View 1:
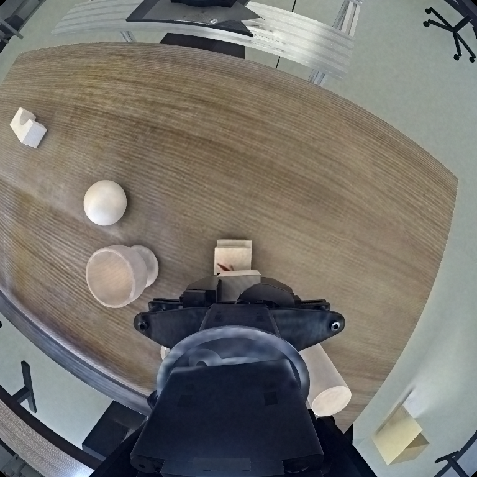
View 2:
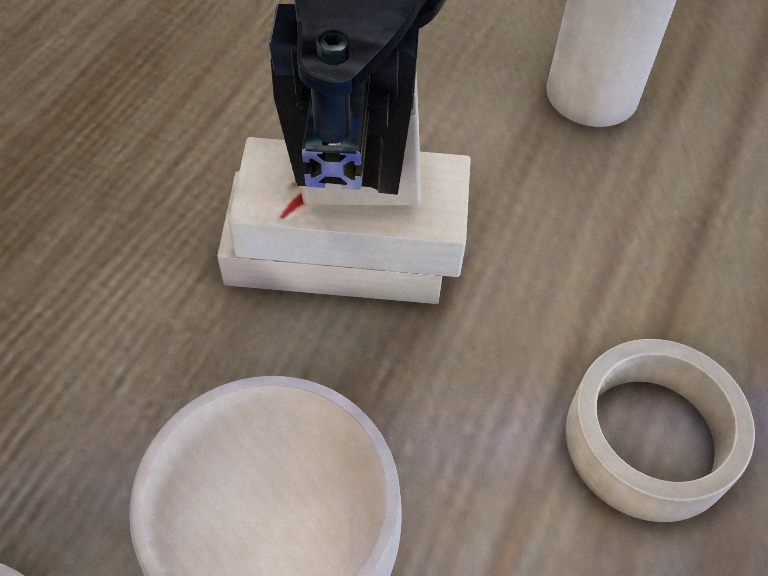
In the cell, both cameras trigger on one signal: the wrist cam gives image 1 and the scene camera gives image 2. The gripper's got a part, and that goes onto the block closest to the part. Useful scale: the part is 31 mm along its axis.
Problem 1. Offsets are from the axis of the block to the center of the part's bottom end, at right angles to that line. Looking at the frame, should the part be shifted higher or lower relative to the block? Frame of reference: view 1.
Higher

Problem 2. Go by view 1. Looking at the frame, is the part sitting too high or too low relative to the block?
Too low

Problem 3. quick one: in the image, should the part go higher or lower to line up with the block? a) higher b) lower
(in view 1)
a

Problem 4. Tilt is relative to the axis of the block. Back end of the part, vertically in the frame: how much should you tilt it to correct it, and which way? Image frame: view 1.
5°, down

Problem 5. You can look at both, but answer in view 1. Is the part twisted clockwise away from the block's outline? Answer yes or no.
No

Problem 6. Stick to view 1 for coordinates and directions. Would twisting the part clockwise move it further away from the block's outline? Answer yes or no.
No

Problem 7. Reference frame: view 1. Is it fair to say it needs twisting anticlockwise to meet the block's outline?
No

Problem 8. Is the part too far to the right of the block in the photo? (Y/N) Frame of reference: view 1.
Y
